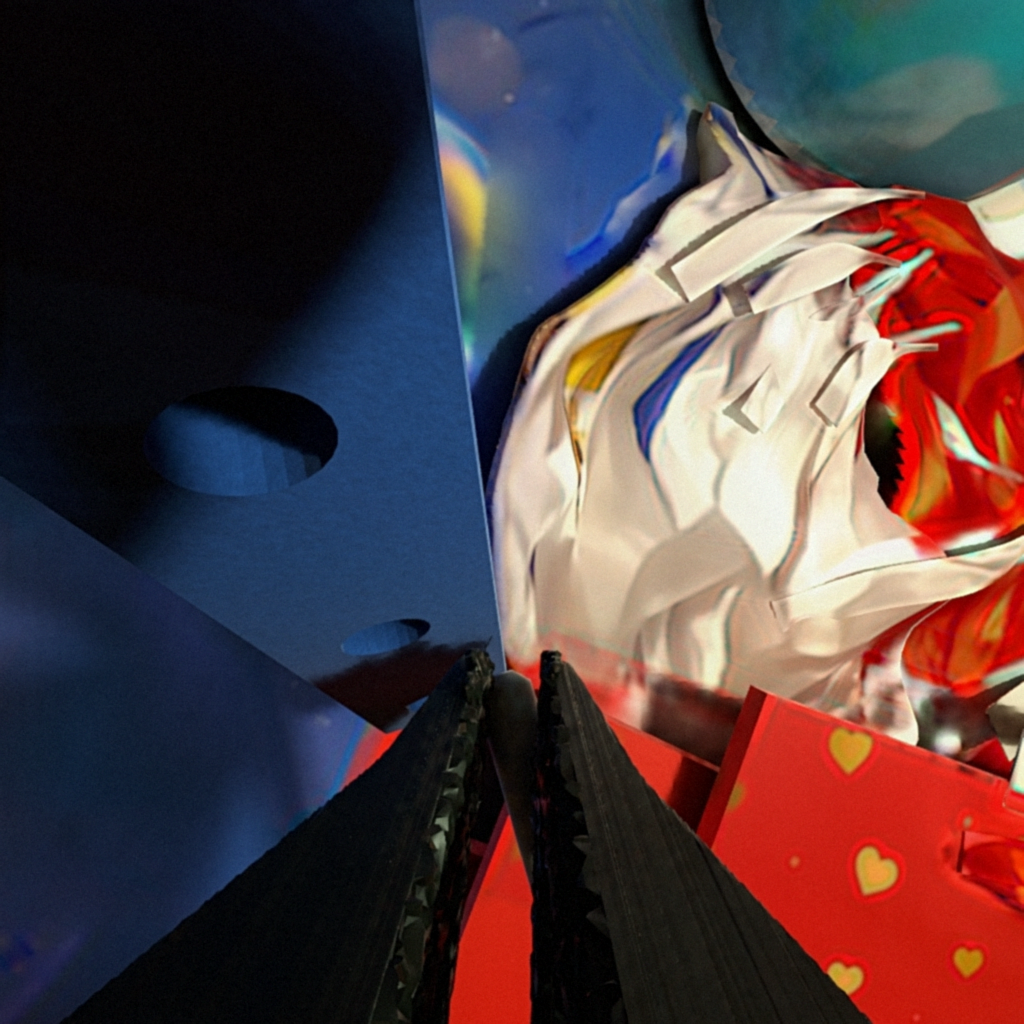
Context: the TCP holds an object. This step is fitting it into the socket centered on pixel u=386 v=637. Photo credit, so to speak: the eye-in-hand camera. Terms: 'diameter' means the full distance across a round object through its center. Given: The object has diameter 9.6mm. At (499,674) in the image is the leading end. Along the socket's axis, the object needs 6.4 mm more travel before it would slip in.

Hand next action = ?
Tilt the object's rear end 17 deg toward the viewer, pivoting on its leading end. Move the object 15 mm to the left and 16 mm toward the viewer. Then guide it straight in.

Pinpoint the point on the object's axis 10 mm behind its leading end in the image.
(516,734)

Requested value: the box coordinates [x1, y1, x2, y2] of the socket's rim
[340, 618, 430, 655]

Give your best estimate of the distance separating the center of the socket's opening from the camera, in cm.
9.5 cm

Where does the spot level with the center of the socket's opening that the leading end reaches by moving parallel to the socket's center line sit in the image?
(488,638)
